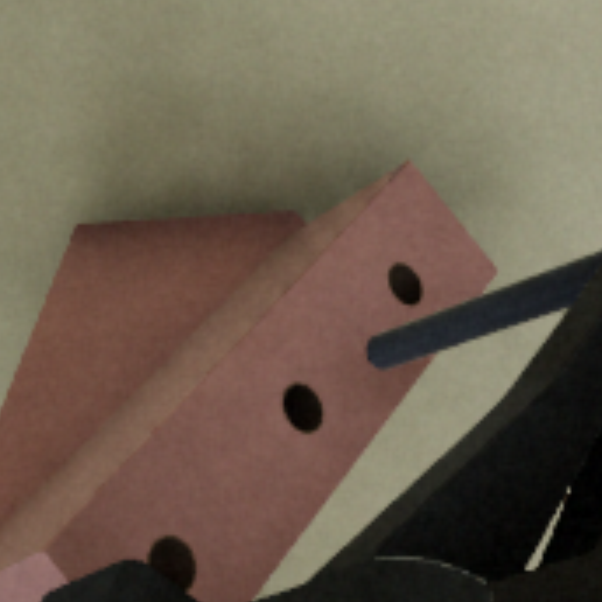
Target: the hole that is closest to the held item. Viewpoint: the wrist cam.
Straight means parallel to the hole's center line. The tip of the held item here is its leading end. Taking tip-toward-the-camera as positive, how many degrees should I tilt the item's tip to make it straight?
6 degrees
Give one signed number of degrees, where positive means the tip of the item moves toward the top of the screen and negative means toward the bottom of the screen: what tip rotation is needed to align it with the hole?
-5
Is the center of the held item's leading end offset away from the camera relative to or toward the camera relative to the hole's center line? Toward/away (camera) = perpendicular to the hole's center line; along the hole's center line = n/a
Toward
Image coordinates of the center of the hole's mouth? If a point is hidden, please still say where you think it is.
(302,408)
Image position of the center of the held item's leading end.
(379,352)
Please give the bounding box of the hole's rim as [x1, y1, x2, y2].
[283, 384, 321, 431]
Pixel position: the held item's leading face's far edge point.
(391,346)
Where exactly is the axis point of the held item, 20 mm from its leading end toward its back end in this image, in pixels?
(464,322)
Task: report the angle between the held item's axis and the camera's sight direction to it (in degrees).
40 deg
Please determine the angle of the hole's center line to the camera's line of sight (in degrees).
42 deg
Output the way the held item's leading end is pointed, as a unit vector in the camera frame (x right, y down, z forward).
[-0.55, 0.37, 0.75]
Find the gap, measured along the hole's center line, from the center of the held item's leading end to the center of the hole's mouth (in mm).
25.3 mm
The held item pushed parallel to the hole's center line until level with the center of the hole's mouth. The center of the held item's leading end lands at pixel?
(281,402)
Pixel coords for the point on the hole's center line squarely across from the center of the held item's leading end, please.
(400,358)
